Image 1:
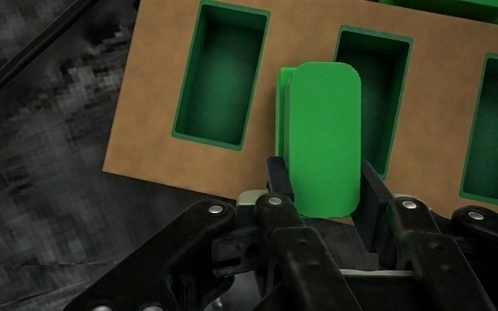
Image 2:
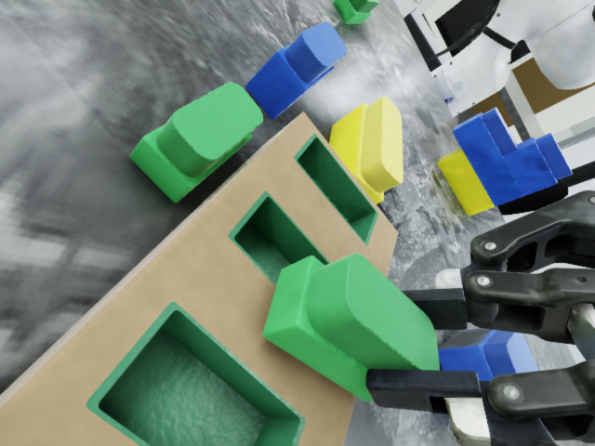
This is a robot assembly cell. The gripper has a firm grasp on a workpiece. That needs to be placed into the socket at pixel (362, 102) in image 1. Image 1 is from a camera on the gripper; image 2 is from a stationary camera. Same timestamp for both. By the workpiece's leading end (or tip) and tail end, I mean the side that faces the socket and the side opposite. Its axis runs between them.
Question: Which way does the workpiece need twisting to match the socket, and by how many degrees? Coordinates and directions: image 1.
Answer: Clockwise, 11.1°
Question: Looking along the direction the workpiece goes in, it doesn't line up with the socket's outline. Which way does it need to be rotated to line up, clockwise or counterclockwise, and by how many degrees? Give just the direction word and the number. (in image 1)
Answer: clockwise 11.1
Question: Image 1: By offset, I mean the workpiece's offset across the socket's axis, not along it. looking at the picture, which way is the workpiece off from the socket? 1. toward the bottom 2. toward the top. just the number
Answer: 1
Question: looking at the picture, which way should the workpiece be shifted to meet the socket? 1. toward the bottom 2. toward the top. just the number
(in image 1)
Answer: 2
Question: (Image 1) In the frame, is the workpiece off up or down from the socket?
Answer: down
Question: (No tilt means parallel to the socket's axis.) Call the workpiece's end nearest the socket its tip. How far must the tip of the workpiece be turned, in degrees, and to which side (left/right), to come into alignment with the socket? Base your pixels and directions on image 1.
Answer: 4.4 degrees, right
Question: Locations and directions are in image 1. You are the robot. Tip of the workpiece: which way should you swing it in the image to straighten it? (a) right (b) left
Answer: a
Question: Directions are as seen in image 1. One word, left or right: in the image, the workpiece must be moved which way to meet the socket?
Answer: right
